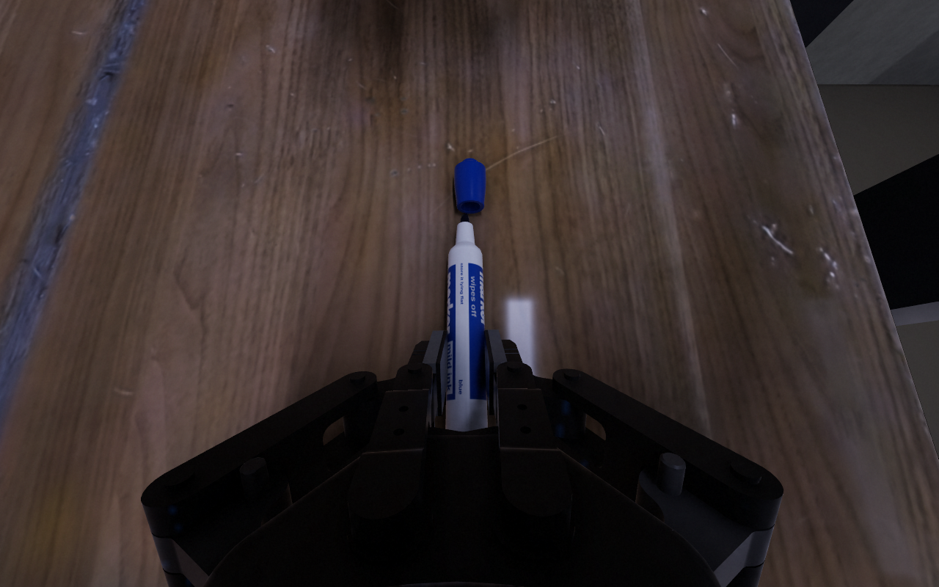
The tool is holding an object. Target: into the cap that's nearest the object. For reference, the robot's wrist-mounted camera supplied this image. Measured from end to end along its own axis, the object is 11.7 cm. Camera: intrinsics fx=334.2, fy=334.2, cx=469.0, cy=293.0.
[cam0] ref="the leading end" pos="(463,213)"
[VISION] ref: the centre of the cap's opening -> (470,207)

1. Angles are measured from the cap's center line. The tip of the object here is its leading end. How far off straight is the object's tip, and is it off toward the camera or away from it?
7°, away from the camera
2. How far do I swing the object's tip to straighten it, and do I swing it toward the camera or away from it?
7°, toward the camera
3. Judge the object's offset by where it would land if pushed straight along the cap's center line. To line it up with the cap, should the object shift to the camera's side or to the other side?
the camera's side
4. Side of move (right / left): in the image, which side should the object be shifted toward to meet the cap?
Right
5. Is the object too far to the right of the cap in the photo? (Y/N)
N
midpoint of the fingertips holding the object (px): (466,355)
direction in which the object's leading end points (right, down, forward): [-0.01, -0.92, 0.38]
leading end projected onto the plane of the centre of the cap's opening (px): (463,210)
